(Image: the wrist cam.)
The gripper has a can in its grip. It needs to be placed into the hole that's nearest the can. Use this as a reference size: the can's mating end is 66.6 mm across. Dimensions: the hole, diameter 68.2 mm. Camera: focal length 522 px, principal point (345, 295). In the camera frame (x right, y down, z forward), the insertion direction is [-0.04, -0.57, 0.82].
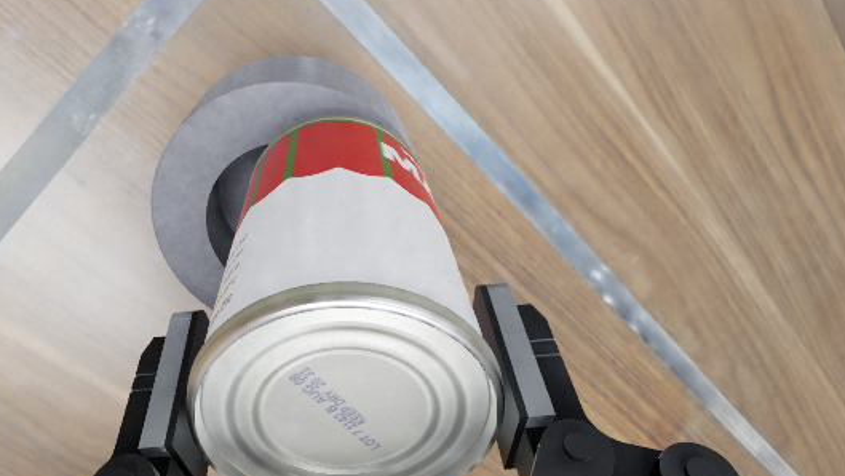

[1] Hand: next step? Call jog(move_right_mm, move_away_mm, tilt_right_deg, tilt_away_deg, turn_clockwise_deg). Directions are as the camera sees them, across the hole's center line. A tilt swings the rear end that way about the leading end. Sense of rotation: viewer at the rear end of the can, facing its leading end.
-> jog(-17.3, 14.3, 1, -2, 0)
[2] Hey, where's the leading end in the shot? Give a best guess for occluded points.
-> (338, 206)
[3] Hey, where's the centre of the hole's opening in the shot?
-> (292, 227)
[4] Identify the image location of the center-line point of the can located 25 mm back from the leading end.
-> (339, 240)
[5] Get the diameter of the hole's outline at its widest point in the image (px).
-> 173
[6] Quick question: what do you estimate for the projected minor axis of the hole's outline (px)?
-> 155
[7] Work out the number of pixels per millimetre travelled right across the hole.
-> 2.5
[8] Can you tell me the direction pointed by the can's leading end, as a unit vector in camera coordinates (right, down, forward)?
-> [-0.03, -0.59, 0.81]
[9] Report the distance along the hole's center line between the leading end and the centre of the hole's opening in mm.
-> 10 mm
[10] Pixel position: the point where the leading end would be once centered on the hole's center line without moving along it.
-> (291, 239)
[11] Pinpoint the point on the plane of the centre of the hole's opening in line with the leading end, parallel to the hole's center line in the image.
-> (338, 195)
